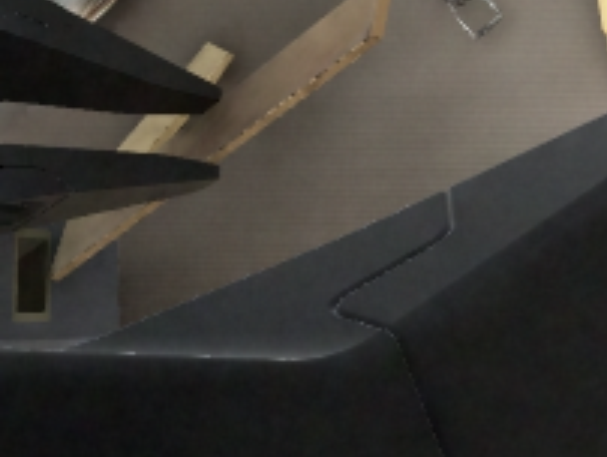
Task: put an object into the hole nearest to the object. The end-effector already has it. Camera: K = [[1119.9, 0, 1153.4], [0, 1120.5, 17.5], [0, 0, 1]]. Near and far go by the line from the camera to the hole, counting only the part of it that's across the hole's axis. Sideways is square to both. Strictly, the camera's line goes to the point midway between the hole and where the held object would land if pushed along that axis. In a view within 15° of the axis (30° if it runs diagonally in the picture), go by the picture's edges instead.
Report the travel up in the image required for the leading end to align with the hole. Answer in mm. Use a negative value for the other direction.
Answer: -0.7
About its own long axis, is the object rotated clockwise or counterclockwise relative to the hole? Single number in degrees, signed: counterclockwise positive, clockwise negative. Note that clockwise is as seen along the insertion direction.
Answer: -12
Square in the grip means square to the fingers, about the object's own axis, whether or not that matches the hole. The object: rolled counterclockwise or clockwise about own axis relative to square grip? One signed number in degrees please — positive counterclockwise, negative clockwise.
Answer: -9
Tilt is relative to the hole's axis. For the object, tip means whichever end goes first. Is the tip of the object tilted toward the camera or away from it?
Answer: away
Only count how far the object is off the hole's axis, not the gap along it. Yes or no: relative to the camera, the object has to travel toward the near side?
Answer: Yes
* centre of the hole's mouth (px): x=32, y=274
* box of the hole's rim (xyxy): [16, 237, 47, 312]
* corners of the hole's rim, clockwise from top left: x=18, y=237, x=47, y=238, x=46, y=312, x=16, y=312
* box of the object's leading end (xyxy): [47, 218, 78, 281]
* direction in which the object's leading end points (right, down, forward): [-0.82, 0.42, 0.39]
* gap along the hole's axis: 9.5 mm
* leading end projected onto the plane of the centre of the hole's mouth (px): x=45, y=262
